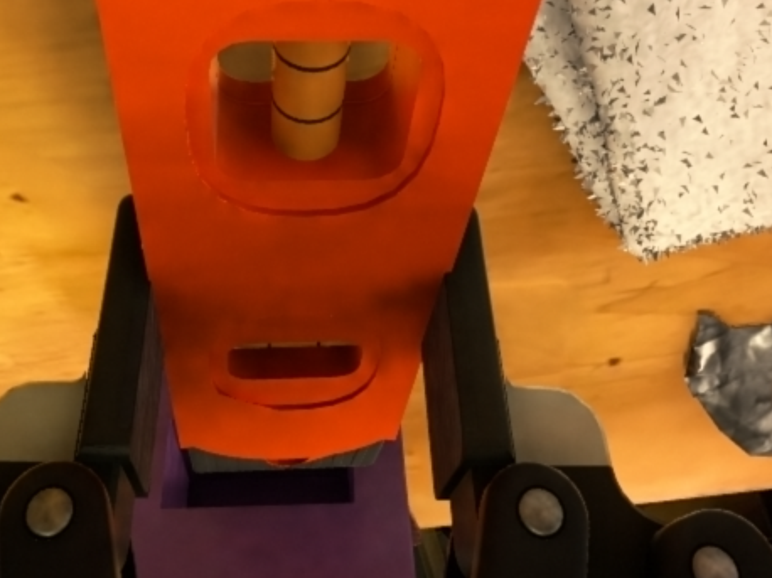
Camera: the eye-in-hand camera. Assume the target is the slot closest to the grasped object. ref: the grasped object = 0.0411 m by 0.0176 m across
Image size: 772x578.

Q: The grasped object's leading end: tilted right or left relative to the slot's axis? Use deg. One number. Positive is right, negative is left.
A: -3
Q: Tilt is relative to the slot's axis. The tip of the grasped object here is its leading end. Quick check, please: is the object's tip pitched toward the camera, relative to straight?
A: No
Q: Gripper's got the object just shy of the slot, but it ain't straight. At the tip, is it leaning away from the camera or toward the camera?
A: Away
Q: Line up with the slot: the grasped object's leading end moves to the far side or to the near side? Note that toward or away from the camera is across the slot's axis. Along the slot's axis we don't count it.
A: far side
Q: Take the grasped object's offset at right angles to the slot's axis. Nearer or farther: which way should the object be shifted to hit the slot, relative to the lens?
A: Farther
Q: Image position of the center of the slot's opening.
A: [259, 459]
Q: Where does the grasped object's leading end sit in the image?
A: [283, 451]
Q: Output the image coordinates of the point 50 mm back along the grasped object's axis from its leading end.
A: [290, 349]
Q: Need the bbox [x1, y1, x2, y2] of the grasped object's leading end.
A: [193, 429, 373, 475]
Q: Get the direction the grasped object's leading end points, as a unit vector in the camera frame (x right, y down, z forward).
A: [-0.06, 0.65, 0.76]
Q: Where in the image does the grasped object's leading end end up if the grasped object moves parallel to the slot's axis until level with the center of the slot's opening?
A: [286, 477]
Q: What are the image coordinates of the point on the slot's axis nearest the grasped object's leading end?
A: [255, 433]
